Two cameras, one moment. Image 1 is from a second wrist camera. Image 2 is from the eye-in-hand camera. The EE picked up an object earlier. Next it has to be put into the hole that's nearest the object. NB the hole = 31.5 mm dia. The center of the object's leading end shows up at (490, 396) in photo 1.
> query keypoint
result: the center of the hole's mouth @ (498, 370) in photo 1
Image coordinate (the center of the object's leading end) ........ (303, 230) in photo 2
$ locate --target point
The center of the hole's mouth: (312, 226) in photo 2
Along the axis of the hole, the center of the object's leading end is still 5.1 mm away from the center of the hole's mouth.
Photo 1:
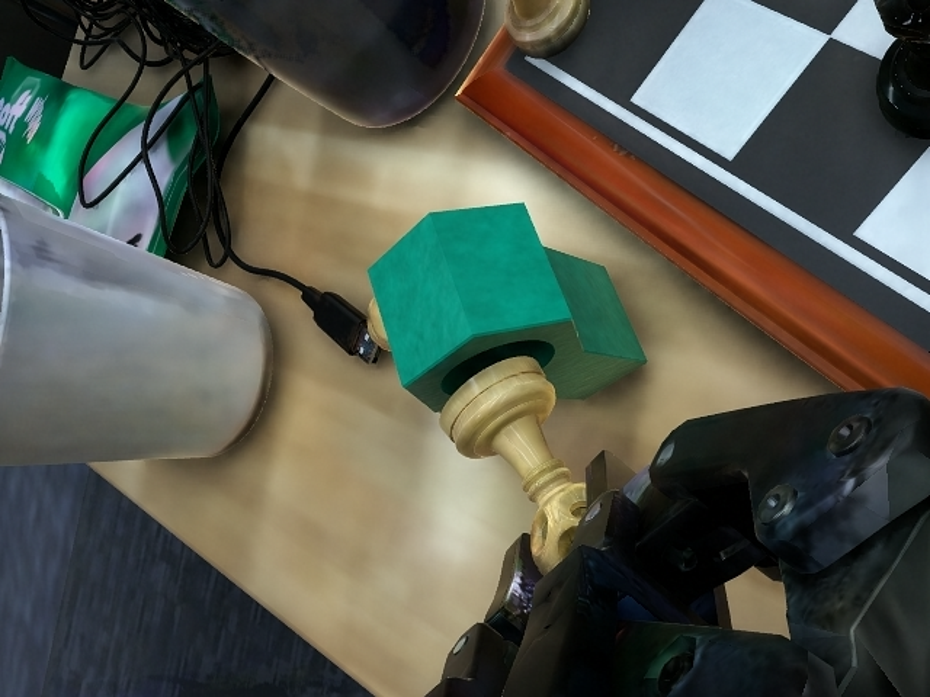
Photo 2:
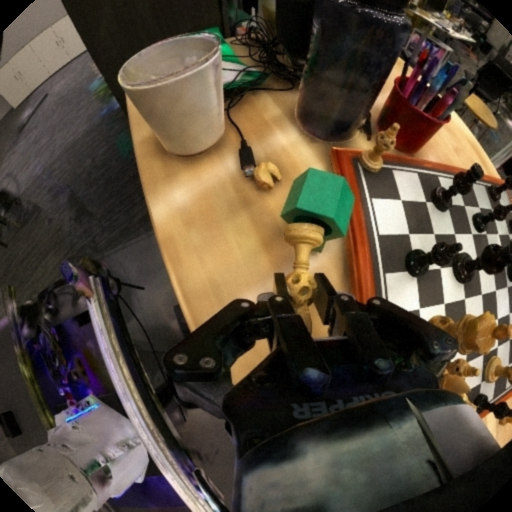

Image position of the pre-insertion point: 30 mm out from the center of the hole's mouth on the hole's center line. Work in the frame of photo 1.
(536, 477)

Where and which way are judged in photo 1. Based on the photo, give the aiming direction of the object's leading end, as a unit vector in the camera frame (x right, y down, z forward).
[-0.50, -0.72, 0.48]

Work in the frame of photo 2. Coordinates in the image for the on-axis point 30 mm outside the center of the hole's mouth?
(300, 262)

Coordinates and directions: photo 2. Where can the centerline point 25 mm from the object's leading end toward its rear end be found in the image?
(301, 262)

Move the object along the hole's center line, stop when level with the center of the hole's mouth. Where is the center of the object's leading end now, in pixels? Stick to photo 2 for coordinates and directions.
(305, 224)

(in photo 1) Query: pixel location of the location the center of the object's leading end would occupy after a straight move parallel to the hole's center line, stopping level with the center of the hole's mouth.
(484, 379)

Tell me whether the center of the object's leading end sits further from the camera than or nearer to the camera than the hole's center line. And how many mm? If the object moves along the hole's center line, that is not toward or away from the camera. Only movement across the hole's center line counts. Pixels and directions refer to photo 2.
0 mm

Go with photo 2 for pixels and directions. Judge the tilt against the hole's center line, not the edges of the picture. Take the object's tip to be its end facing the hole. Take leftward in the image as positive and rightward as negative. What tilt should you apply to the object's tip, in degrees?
-15.2°

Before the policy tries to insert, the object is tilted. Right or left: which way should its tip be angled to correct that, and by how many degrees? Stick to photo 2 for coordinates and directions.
Right, 15.2 degrees

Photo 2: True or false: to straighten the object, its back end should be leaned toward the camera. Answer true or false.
true

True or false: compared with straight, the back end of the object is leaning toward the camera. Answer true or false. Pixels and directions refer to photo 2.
false

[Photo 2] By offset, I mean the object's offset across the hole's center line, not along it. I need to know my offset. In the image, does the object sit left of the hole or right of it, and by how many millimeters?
Left of it, 5 mm

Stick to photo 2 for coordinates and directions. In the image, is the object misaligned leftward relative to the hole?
Yes

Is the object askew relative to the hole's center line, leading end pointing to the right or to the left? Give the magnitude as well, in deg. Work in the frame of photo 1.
14.0 deg left
